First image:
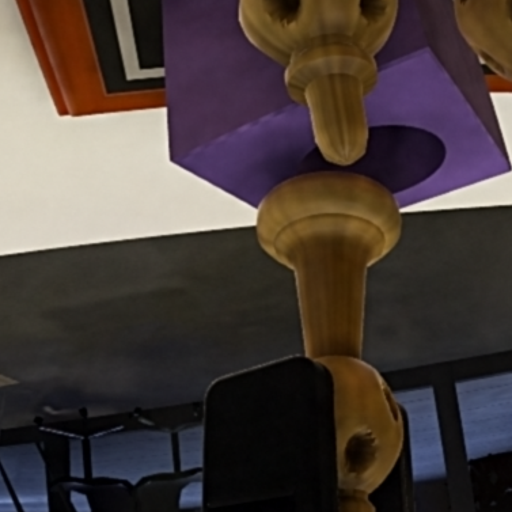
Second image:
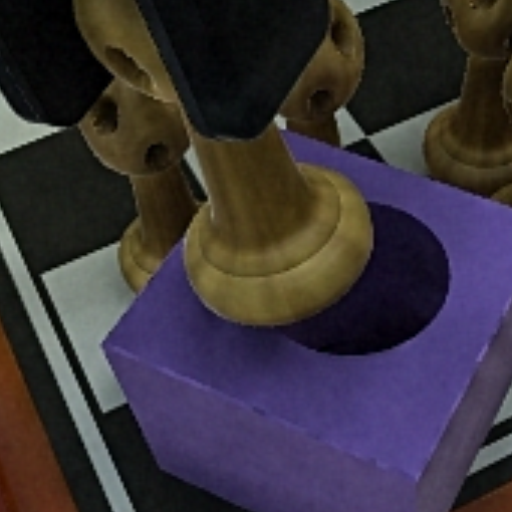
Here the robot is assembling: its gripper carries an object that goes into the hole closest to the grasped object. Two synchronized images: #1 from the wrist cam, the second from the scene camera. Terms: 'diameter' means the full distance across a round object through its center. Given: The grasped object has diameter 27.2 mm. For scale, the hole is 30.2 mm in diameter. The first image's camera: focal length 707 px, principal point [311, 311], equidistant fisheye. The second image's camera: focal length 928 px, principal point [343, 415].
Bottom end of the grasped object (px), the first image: [328, 211]
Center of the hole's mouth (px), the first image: [371, 166]
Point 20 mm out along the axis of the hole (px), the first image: [390, 258]
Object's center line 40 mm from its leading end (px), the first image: [335, 414]
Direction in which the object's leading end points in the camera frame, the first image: [-0.02, -0.90, 0.44]
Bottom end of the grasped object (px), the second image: [283, 256]
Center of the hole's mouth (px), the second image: [352, 274]
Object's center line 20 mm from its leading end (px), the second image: [239, 149]
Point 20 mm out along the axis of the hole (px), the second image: [346, 182]
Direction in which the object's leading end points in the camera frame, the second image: [0.22, 0.54, 0.81]
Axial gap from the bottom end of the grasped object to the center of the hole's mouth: 10 mm
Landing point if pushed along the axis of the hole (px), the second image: [289, 296]
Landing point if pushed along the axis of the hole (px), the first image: [320, 167]
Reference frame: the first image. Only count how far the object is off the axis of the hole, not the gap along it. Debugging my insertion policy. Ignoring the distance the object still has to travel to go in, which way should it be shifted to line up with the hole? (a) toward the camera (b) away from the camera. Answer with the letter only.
b
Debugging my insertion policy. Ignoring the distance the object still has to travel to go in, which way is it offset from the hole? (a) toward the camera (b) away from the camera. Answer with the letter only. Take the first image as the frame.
a
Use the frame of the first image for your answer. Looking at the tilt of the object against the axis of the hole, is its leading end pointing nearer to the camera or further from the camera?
Further
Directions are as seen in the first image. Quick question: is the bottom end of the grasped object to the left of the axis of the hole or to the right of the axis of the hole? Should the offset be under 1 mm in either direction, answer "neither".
Left
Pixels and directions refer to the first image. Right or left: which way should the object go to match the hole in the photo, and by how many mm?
Right, 10 mm
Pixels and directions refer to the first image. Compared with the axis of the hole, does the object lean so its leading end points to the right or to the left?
Right
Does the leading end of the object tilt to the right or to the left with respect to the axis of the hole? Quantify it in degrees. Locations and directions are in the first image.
Right, 5.5°
